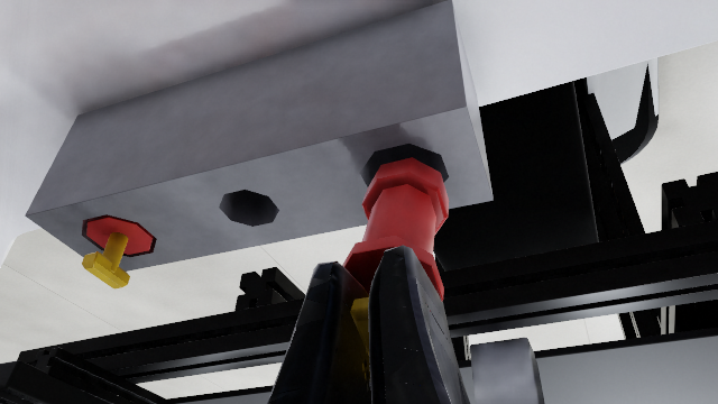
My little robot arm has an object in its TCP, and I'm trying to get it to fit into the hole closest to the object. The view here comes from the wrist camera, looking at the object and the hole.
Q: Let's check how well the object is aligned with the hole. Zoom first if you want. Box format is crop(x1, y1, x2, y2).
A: crop(300, 80, 530, 310)
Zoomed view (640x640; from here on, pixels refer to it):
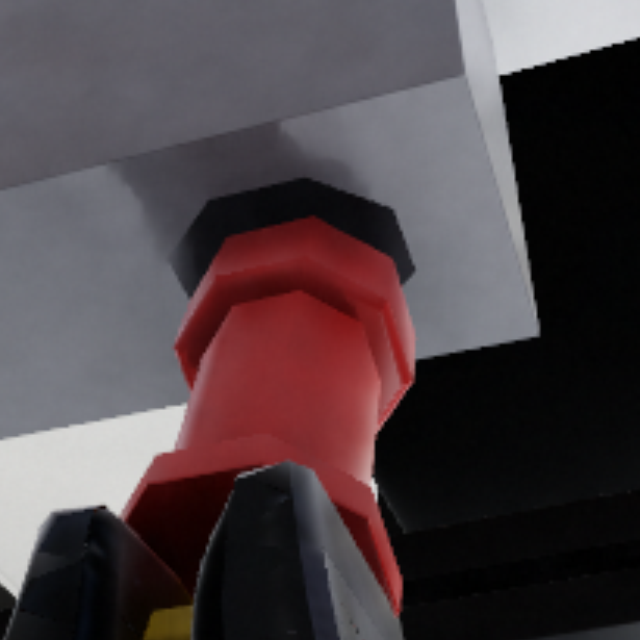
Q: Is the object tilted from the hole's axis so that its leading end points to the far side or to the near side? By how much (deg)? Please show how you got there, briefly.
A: If it were straight, the object would be seen about 51° from end-on
It's seen about 28° from end-on
Its back end leans 51 - 28 = 23° to the near side, so its leading end points to the far side
Answer: Far side, 23 degrees
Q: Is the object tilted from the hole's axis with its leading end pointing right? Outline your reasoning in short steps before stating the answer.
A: Leading end at (301, 315)
20 mm back along its center line: (278, 432)
If it were straight, that would be at (307, 504)
The difference has a component of 27.3 px left
At about 12.51 px/mm, that's 27.3 / 12.51 = 2.2 mm
Its back end leans asin(2.2 / 20) = 6° that way, so its leading end points right
Answer: Yes
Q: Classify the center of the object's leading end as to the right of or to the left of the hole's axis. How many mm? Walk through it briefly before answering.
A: Leading end at (301, 315), hole at (291, 265)
Gap along the axis ≈ 6.5 mm
Pushed straight in, it lands at (299, 261)
Its miss has a component of 8.4 px right
Scale that way ≈ 10.79 px/mm
Offset = 8.4 / 10.79 = 0.8 mm
Answer: Right, 0.8 mm
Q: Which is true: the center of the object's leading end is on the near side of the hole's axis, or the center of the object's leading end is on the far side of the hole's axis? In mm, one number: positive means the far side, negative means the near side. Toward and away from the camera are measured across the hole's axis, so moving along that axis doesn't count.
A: -0.5
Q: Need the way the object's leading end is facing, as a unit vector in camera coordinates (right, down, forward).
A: [0.17, -0.47, 0.86]
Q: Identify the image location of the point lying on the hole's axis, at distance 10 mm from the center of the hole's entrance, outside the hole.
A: (294, 349)
